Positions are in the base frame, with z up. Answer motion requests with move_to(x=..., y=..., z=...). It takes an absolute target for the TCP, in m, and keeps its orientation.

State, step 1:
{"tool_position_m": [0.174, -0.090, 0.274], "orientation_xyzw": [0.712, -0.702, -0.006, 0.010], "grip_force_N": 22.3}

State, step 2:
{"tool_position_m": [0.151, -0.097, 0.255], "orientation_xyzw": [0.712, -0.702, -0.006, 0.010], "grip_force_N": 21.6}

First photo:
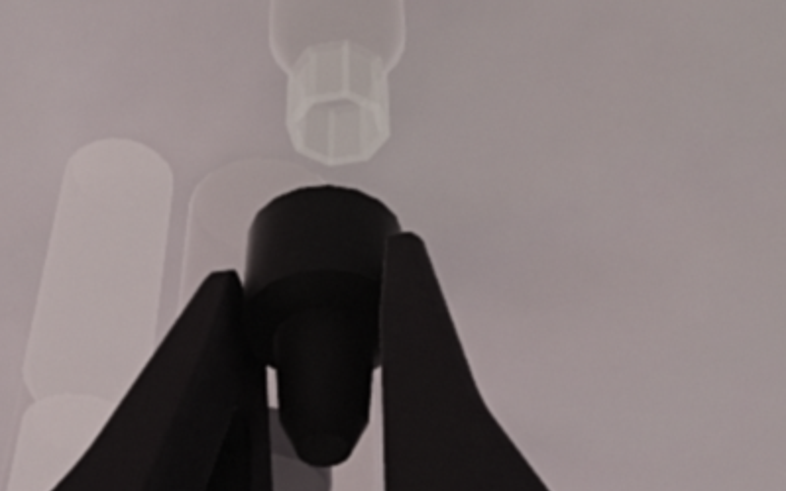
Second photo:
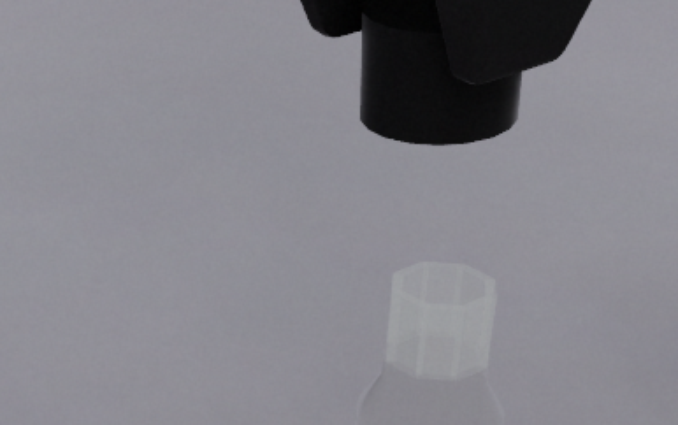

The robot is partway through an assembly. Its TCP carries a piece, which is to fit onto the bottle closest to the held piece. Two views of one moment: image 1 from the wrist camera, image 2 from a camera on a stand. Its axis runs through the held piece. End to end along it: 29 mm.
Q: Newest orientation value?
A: [0.712, -0.702, -0.006, 0.010]

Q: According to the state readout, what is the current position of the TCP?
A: [0.151, -0.097, 0.255]
